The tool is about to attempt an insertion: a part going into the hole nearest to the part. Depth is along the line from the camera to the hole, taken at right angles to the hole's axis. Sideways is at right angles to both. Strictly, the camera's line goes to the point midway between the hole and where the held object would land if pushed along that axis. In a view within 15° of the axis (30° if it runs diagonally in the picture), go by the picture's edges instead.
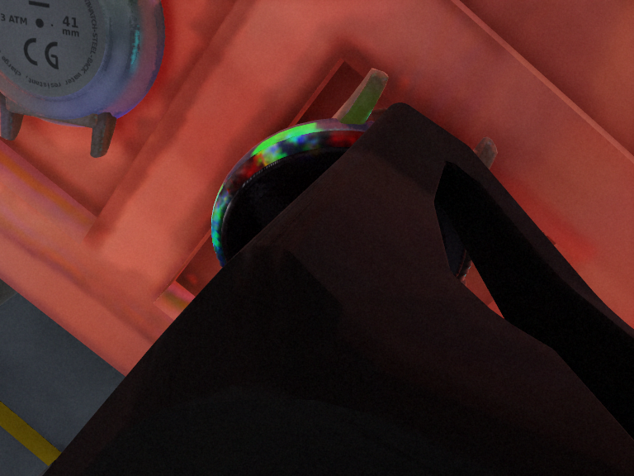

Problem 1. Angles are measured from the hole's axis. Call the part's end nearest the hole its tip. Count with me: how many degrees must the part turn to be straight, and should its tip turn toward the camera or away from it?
14 degrees, away from the camera.
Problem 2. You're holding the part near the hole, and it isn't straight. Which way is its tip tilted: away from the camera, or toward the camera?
toward
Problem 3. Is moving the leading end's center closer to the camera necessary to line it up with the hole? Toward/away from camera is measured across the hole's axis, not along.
No
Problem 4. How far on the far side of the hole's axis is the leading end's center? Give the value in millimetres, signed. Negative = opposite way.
-19.7
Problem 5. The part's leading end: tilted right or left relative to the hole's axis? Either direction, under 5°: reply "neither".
Left
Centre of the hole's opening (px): (344, 283)
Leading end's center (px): (344, 208)
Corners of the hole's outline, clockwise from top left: (340, 56), (578, 258), (347, 457), (151, 303)
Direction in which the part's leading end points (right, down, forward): [0.06, -0.66, 0.75]
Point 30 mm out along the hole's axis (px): (309, 366)
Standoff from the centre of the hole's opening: 11.6 mm
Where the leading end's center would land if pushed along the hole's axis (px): (356, 187)
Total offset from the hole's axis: 20.5 mm
